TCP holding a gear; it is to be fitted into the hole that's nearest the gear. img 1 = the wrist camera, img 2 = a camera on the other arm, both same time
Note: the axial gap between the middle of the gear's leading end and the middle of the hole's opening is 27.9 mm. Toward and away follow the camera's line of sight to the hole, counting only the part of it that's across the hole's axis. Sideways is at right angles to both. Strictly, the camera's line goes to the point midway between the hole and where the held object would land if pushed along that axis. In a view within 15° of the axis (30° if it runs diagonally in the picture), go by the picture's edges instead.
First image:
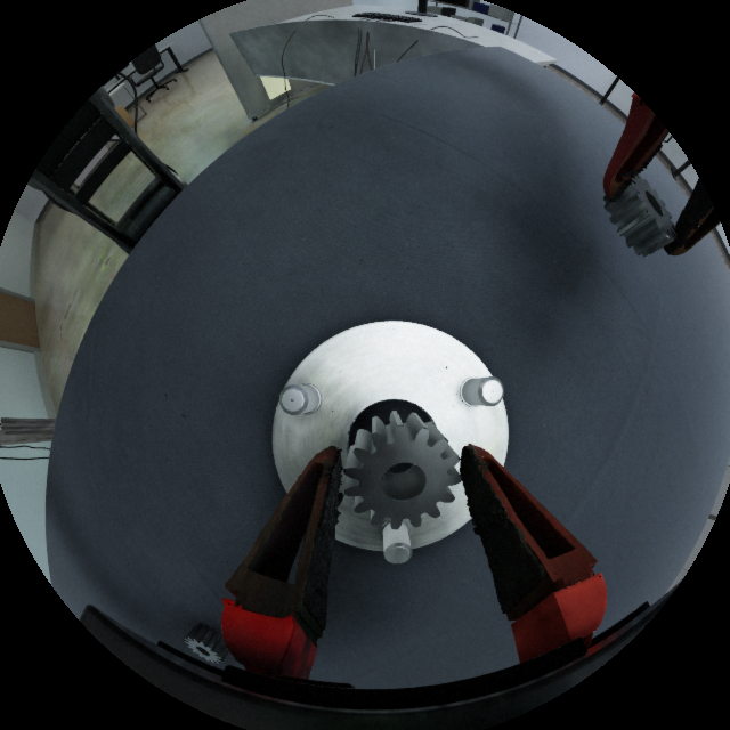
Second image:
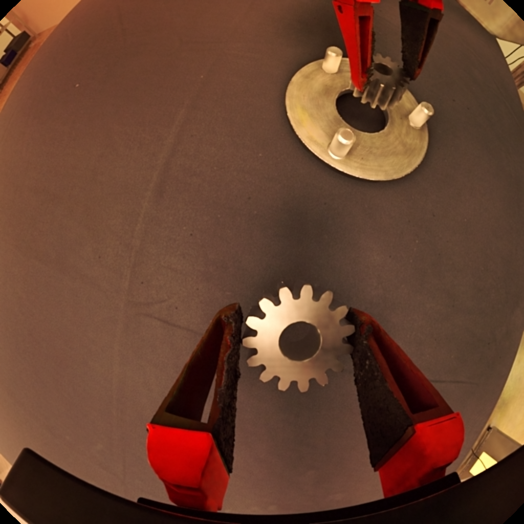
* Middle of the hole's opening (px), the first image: (393, 445)
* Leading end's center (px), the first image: (397, 457)
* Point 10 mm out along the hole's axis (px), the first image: (395, 449)
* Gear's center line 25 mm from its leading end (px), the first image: (403, 482)
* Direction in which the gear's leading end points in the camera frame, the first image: [0.03, -0.02, 1.00]
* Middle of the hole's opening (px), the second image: (363, 109)
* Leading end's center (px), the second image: (374, 91)
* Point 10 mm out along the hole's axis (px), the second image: (366, 102)
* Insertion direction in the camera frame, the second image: [0.03, 0.01, 1.00]
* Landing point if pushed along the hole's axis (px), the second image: (363, 109)
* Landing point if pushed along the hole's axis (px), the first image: (393, 444)

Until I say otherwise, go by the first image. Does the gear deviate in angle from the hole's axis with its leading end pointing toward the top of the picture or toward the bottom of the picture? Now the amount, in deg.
Up, 7°

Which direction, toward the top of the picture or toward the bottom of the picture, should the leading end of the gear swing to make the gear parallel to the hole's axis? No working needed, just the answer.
Down

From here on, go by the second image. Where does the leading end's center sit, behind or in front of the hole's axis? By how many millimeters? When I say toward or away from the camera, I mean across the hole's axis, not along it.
In front, 0.2 mm

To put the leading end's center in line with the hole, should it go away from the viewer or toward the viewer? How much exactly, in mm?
Away, 0.2 mm
